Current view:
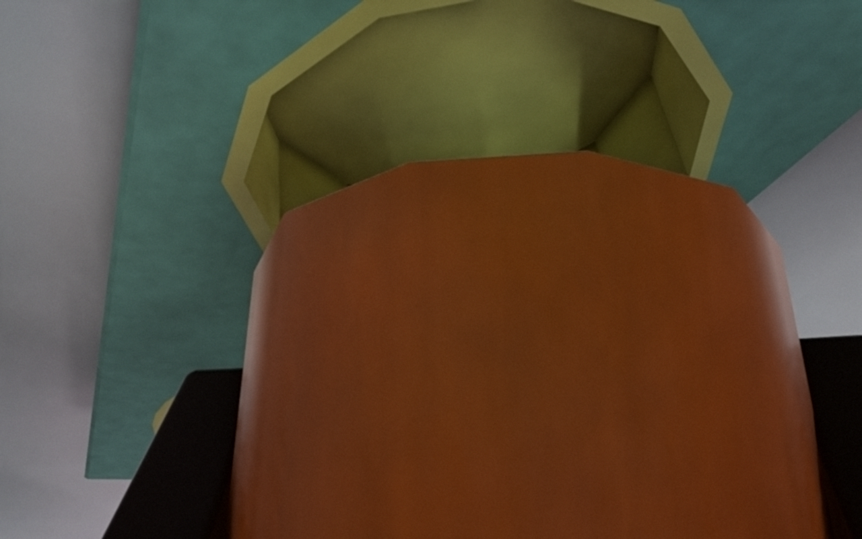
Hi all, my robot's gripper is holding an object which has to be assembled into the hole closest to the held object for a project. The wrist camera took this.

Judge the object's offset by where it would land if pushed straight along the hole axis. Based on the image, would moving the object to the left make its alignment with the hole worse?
No
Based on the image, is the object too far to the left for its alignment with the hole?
No
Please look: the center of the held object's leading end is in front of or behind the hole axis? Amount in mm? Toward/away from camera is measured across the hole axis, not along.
in front, 5 mm
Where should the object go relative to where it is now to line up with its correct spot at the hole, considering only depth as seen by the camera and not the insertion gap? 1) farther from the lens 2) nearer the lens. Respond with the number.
1
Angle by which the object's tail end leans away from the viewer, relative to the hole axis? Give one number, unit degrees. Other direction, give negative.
6
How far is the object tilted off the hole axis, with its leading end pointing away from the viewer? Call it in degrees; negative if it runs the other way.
-6
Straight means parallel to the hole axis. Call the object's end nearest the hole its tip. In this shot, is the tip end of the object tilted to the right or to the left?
It's tilted to the right.
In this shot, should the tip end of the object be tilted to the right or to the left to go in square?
It should be tilted to the left.
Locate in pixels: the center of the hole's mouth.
(477, 179)
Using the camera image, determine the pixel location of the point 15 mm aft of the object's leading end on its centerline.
(515, 459)
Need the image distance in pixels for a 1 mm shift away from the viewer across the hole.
5.9
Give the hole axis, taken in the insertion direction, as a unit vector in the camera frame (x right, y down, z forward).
[-0.11, -0.85, 0.52]
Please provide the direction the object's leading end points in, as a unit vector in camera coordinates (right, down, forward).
[0.01, -0.91, 0.40]
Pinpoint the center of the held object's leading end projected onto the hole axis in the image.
(502, 313)
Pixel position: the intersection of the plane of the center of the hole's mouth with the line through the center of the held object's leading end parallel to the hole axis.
(482, 145)
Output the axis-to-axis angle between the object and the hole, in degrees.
10°
